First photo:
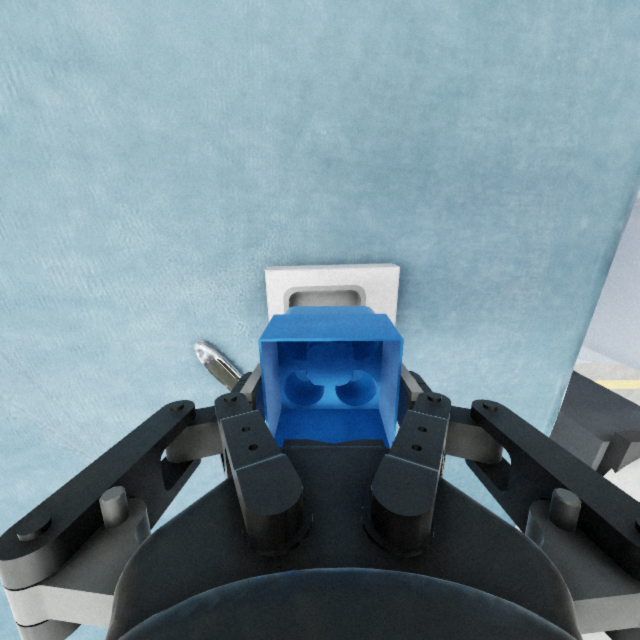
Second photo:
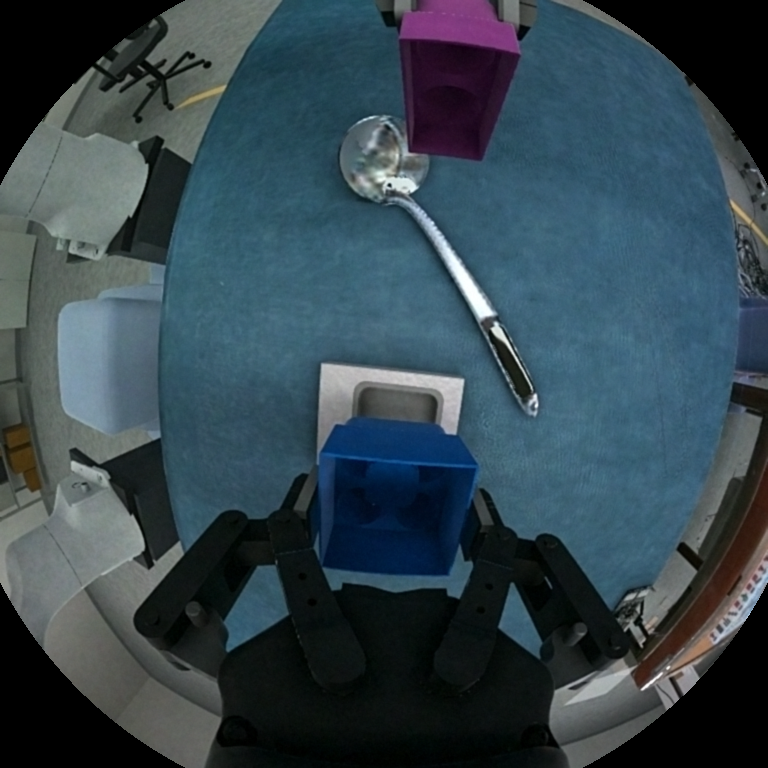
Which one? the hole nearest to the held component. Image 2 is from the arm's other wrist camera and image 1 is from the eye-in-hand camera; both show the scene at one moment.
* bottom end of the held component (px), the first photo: (329,349)
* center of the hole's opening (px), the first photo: (325,325)
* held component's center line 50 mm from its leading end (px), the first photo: (330,392)
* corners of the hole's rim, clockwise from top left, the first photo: (288,291), (361,289), (358,355), (291,358)
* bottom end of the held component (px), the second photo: (391,467)
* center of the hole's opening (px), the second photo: (394,428)
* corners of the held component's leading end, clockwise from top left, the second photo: (344,414), (448,424), (432,510), (339,503)
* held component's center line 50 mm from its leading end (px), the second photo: (392,516)
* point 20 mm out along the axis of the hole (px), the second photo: (392,436)
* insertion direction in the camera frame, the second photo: [0.11, -0.15, 0.98]
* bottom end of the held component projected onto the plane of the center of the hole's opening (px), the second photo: (397,435)
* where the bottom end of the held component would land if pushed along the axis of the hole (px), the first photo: (321,319)

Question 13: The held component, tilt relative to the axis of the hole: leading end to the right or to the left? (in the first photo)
right

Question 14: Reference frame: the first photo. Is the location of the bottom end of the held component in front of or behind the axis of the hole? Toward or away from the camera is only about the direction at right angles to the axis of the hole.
in front

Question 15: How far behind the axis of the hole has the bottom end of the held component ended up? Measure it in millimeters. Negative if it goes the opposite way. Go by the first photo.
-5.8

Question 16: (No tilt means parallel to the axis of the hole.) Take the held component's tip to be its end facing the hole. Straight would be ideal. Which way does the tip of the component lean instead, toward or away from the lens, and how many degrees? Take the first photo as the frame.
Away from the lens, 2.2°

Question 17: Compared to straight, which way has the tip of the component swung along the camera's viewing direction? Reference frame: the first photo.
Away from the camera

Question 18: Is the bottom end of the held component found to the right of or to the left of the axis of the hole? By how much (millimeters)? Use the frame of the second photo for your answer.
right, 3.5 mm

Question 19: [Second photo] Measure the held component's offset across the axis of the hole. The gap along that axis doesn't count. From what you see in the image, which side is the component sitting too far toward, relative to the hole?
The right

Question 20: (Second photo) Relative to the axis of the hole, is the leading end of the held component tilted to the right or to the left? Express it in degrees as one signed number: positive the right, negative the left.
-5.8
